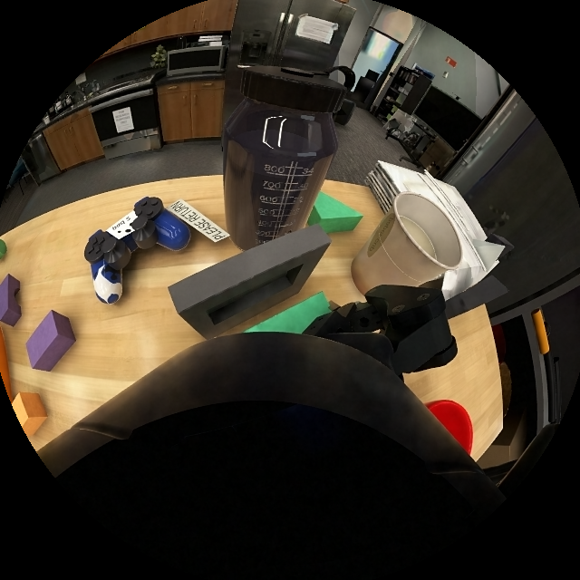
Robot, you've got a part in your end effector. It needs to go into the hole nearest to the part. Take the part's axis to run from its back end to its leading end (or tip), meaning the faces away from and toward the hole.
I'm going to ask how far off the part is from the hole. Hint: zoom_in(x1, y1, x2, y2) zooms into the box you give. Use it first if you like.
zoom_in(140, 180, 360, 400)
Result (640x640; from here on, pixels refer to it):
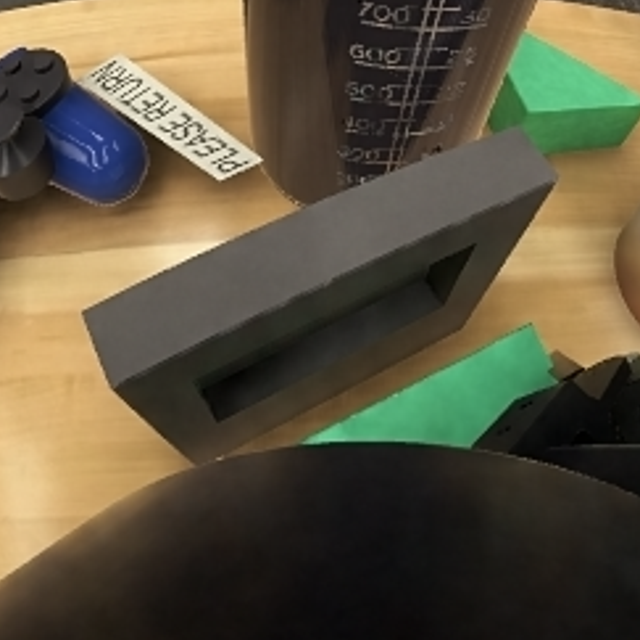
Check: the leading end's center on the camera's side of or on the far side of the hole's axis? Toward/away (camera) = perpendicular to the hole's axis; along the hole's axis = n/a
Far side
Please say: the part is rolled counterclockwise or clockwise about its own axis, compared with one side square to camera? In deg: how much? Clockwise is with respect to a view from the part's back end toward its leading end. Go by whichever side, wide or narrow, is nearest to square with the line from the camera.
Counterclockwise, 9 degrees
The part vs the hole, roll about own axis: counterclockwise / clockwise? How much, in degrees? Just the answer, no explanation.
Counterclockwise, 25 degrees
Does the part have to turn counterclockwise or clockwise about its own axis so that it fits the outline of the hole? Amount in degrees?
Clockwise, 25 degrees
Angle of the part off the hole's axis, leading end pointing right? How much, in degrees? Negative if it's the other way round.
+5
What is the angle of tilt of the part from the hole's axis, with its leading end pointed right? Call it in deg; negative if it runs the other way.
+5
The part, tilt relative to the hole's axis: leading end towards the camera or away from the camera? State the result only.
Towards
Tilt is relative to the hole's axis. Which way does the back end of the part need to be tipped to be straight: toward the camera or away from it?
The back end needs to be tipped toward the camera.
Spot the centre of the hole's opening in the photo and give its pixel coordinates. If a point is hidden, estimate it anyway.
[338, 337]
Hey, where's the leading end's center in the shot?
[409, 392]
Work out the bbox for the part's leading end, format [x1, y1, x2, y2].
[269, 321, 531, 455]
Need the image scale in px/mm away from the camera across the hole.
1.1
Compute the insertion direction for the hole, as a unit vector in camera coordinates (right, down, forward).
[-0.53, -0.82, 0.23]
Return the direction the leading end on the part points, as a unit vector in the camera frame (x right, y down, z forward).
[-0.45, -0.88, 0.17]
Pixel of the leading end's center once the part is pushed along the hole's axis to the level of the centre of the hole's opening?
[369, 328]
